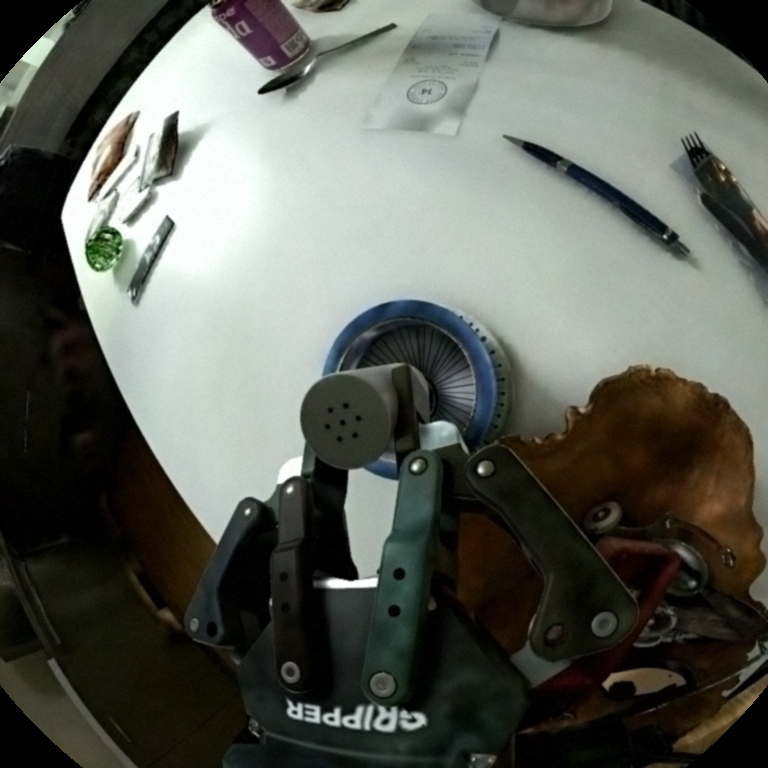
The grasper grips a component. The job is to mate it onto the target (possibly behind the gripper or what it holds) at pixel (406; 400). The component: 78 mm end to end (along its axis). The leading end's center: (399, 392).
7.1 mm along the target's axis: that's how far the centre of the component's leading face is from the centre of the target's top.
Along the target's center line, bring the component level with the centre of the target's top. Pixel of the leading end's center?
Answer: (403, 392)

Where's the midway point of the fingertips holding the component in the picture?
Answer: (371, 393)

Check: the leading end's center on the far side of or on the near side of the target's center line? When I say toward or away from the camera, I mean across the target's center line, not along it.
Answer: far side

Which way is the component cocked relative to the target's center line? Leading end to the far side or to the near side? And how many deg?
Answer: 3° to the far side

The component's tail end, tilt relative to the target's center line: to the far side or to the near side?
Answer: near side

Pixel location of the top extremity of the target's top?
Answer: (403, 373)

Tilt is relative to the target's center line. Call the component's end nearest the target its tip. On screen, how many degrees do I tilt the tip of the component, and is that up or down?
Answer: 6°, down

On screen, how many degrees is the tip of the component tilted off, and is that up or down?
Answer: 6°, up
